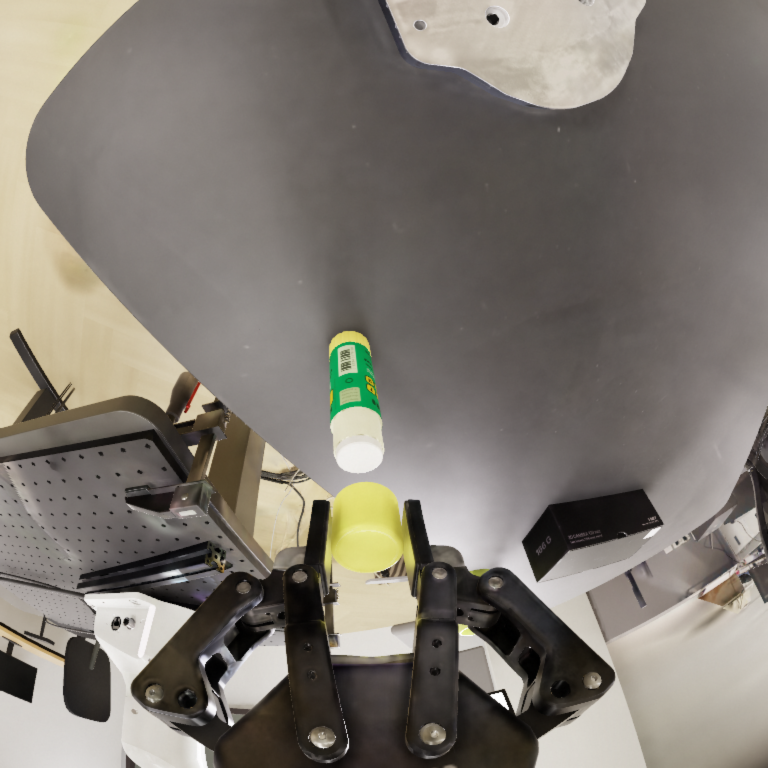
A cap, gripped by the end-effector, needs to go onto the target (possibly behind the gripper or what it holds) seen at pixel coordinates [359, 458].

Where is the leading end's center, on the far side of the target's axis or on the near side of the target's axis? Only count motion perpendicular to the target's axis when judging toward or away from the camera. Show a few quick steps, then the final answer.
Leading end at [365, 507], target at [359, 458]
Gap along the axis ≈ 29.9 mm
Pushed straight on, it lands at [360, 460]
Its miss has a component of 2.0 px to the far side
Scale that way ≈ 1.25 px/mm
Offset = 2.0 / 1.25 = 1.6 mm
Answer: Far side
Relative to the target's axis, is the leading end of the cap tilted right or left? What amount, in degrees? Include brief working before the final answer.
Leading end at [365, 507]
20 mm back along its center line: [366, 536]
If it were straight, that would be at [369, 543]
The difference has a component of 2.1 px left
At about 2.29 px/mm, that's 2.1 / 2.29 = 0.9 mm
Its back end leans asin(0.9 / 20) = 3° that way, so its leading end points right
Answer: 3° right
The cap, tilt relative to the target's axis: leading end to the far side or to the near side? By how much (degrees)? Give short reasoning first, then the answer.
If it were straight, the cap would be seen about 56° from end-on
It's seen about 40° from end-on
Its back end leans 56 - 40 = 16° to the near side, so its leading end points to the far side
Answer: 16° to the far side
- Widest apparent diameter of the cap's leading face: 65 px
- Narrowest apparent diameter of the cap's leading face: 49 px
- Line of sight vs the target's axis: 49°
